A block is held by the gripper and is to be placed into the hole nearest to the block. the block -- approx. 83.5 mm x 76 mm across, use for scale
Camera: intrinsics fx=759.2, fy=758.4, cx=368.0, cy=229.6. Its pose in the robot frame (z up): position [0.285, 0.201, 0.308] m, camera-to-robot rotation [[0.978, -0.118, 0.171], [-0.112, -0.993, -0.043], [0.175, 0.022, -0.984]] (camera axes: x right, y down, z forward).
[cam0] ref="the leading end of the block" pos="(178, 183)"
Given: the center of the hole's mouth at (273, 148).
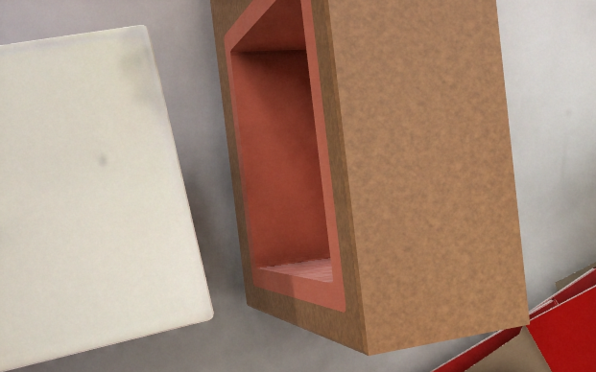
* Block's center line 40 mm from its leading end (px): (39, 211)
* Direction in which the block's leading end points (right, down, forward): [0.94, -0.22, 0.26]
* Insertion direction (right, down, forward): [0.92, -0.12, 0.37]
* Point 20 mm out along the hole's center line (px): (207, 153)
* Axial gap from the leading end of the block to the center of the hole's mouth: 27.8 mm
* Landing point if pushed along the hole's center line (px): (267, 175)

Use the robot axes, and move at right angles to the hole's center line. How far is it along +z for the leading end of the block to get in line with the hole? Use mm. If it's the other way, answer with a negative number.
10.8

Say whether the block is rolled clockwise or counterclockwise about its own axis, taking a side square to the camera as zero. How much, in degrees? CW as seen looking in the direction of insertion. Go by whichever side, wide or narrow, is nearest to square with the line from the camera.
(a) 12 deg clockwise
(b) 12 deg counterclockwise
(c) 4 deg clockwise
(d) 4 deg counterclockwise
d

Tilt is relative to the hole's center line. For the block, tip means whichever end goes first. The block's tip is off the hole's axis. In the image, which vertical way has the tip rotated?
Up

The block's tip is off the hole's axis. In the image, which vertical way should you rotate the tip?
Down

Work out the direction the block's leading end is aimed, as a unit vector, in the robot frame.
[0.99, 0.10, -0.10]

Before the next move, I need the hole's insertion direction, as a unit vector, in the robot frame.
[0.98, 0.00, -0.20]

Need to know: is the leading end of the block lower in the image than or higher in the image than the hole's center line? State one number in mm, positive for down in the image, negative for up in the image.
8.1

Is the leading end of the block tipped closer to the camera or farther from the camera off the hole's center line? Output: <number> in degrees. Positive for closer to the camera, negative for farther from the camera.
6

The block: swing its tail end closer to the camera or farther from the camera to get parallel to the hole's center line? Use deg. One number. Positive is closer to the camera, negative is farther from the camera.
6

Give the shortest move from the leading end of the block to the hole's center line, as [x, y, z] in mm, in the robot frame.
[2.2, 7.4, 10.8]

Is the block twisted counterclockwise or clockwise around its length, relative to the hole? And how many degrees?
Counterclockwise, 2 deg

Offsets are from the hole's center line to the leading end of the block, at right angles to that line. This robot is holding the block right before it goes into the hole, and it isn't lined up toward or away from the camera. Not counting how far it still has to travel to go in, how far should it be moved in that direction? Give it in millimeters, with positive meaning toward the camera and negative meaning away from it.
+10.5 mm

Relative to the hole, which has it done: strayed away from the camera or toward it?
away
